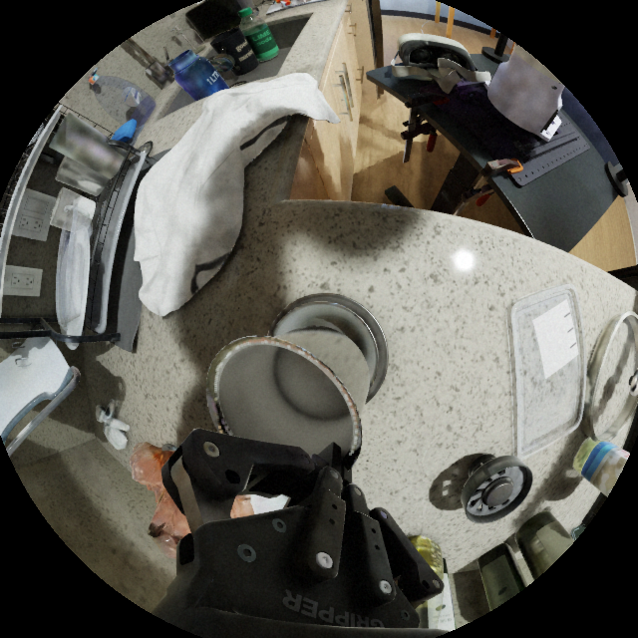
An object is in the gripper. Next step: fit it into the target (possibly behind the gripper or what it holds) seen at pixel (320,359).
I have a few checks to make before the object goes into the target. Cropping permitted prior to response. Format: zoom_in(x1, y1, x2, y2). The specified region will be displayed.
zoom_in(200, 230, 450, 480)
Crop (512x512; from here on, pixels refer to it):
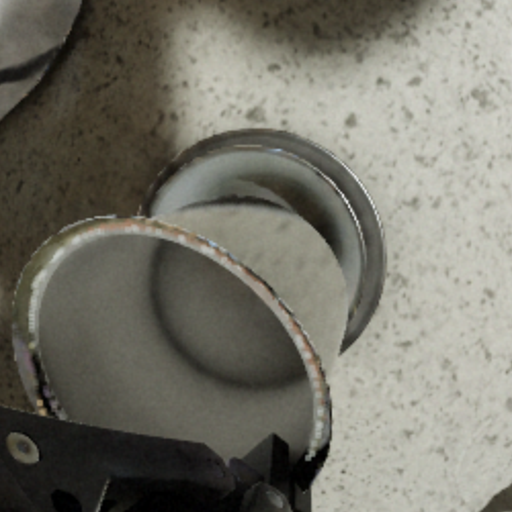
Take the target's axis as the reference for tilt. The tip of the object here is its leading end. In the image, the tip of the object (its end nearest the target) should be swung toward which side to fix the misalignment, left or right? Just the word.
left
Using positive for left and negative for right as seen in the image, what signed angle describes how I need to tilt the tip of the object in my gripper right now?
7.1°
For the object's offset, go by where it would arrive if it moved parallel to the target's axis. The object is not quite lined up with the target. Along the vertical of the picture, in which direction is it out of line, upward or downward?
Downward
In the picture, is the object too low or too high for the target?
It's too low in the picture.
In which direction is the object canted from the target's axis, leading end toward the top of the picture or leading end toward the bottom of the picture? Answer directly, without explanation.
up
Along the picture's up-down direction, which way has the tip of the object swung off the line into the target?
Upward
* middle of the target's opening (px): [245, 264]
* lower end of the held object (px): [243, 297]
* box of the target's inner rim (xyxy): [141, 150, 361, 370]
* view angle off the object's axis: 29.4 degrees
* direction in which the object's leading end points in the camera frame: [0.33, -0.14, 0.93]
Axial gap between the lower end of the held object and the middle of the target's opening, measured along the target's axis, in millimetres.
Can't tell exactly at this size: roughly 12 to 36 mm. A closer look would settle it.
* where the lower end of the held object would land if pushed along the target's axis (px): [253, 286]
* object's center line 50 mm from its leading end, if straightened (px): [209, 333]
